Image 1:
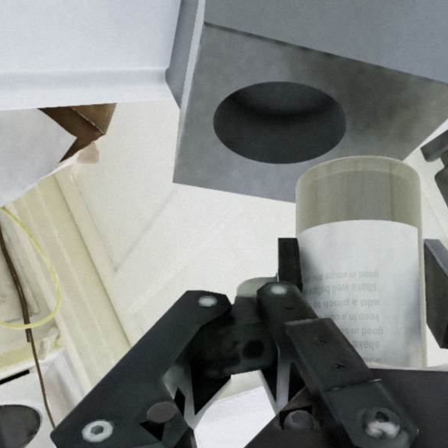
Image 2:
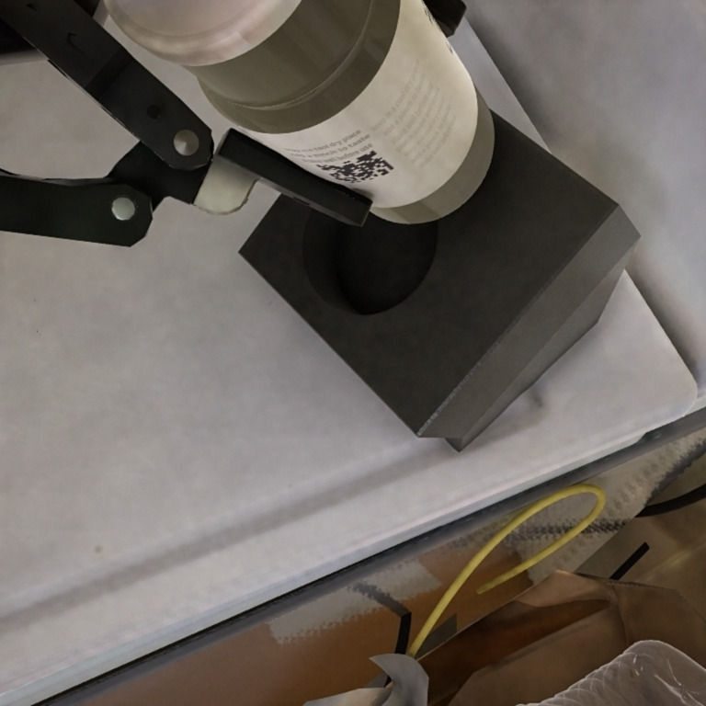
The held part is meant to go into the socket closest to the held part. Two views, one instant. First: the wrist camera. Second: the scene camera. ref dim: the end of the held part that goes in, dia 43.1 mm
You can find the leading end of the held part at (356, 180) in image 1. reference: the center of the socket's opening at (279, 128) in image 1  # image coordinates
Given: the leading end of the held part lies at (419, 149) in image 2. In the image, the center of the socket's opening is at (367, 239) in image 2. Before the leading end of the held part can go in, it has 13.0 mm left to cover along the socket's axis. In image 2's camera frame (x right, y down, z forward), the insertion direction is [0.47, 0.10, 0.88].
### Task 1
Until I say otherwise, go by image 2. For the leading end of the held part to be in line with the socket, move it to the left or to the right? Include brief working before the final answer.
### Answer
Leading end at (419, 149), socket at (367, 239)
Gap along the axis ≈ 13.0 mm
Pushed straight in, it lands at (436, 163)
Its miss has a component of 71.0 px to the right
Scale that way ≈ 3.12 px/mm
Offset = 71.0 / 3.12 = 22.8 mm
Answer: left
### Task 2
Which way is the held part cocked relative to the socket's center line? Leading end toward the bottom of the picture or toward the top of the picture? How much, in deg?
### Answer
2° up
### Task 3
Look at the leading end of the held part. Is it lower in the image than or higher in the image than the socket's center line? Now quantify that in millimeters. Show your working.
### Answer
Leading end at (419, 149), socket at (367, 239)
Gap along the axis ≈ 13.0 mm
Pushed straight in, it lands at (436, 163)
Its miss has a component of 66.1 px toward the top of the picture
Scale that way ≈ 3.29 px/mm
Offset = 66.1 / 3.29 = 20.1 mm
Answer: 20.1 mm higher
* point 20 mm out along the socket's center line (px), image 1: (277, 180)
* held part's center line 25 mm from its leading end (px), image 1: (357, 248)
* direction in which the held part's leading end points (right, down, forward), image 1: [0.02, -0.98, 0.17]
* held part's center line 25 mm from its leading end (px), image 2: (388, 118)
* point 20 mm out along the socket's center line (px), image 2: (334, 224)
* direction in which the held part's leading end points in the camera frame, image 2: [0.38, 0.07, 0.92]
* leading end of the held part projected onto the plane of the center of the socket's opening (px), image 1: (356, 148)
